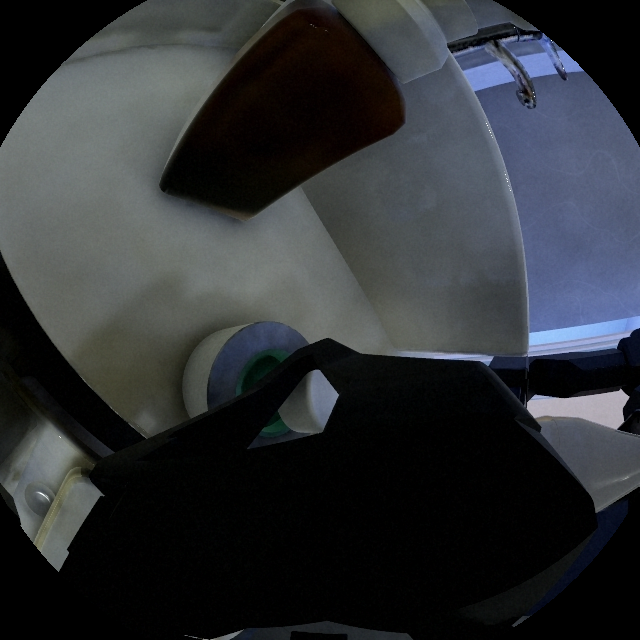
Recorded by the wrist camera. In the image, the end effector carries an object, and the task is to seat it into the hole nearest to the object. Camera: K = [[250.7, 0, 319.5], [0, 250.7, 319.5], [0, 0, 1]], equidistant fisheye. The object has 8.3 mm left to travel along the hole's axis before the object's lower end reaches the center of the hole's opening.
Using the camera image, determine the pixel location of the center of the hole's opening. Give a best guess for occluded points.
(275,393)
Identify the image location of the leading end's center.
(301,394)
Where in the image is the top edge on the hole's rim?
(281,354)
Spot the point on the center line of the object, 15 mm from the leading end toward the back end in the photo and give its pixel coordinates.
(333,392)
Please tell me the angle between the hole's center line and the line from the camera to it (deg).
38°
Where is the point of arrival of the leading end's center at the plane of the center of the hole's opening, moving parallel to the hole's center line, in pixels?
(287,393)
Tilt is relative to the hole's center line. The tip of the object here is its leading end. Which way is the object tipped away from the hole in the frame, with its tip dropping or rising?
dropping
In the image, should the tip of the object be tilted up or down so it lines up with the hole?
up
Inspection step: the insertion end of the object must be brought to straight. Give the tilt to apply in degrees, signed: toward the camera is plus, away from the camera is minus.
-6°
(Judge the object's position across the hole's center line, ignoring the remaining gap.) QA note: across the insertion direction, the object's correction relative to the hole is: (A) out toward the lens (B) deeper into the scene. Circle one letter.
A
